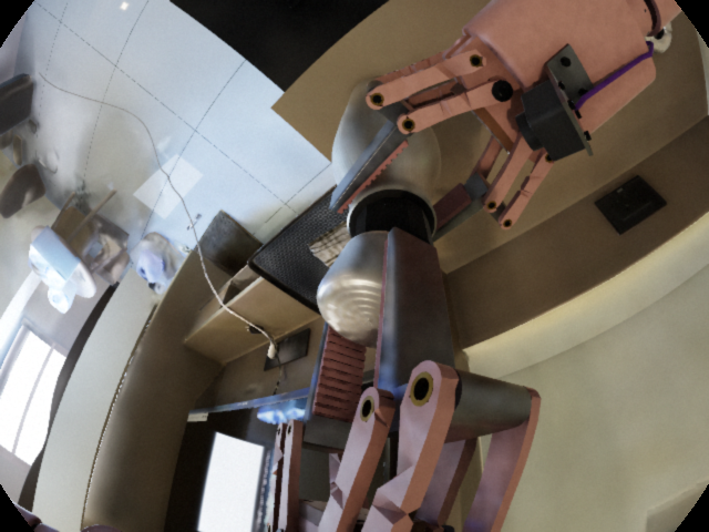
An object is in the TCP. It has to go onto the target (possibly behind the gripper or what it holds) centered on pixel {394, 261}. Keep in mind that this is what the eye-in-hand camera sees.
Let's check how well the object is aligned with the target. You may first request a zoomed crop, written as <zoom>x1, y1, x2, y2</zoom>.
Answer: <zoom>300, 180, 490, 370</zoom>
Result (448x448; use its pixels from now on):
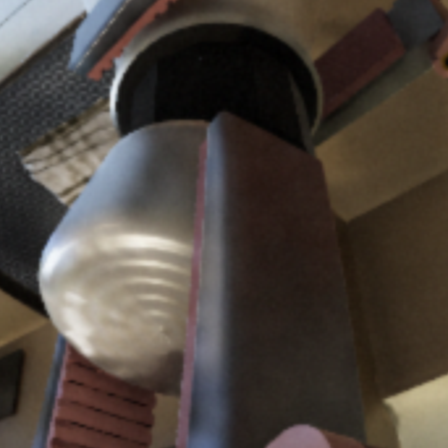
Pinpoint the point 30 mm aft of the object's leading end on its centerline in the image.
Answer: [162, 330]
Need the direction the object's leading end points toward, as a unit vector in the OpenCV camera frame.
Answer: [0.31, -0.64, 0.70]
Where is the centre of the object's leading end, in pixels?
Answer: [204, 213]
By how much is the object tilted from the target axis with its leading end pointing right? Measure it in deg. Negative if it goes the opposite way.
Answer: 14.4
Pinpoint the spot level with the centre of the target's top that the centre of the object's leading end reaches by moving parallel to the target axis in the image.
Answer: [204, 192]
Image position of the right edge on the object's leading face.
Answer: [318, 227]
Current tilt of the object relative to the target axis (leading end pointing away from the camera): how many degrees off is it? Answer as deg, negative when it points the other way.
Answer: 4.8
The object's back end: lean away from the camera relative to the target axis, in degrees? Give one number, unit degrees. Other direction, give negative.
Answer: -4.8
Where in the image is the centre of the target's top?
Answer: [222, 193]
